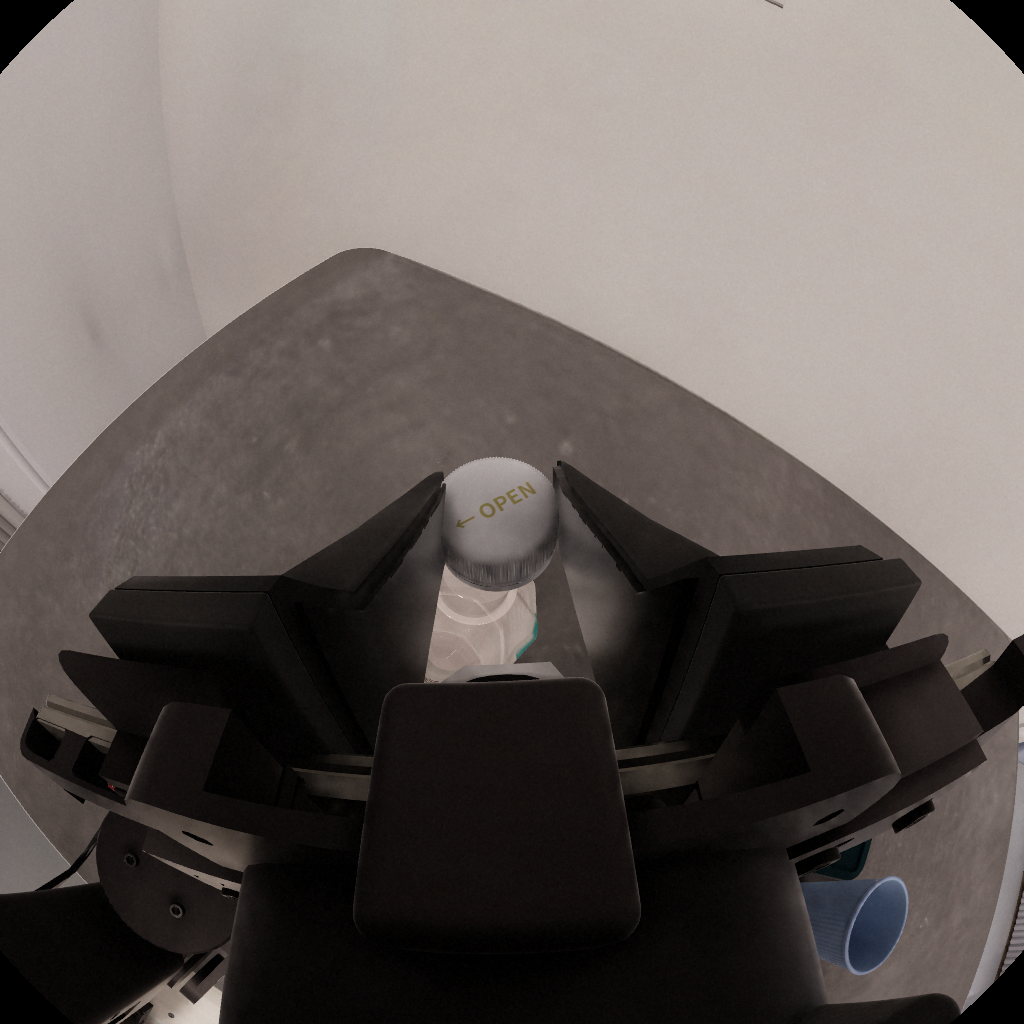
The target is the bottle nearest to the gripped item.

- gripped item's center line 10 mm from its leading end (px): [495, 517]
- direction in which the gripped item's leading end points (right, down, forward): [0.02, 0.54, 0.84]
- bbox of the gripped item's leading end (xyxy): [439, 490, 556, 592]

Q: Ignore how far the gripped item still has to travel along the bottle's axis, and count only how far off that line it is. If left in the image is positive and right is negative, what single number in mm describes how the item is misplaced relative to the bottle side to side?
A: -2.0 mm

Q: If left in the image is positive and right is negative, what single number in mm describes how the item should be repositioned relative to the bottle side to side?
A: +2.0 mm
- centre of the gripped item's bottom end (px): [497, 538]

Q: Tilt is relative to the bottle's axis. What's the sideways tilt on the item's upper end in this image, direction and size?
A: Left, 12.7°

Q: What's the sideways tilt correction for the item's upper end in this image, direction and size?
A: Right, 12.7°
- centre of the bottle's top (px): [479, 566]

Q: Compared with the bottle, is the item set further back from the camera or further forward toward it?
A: Further forward
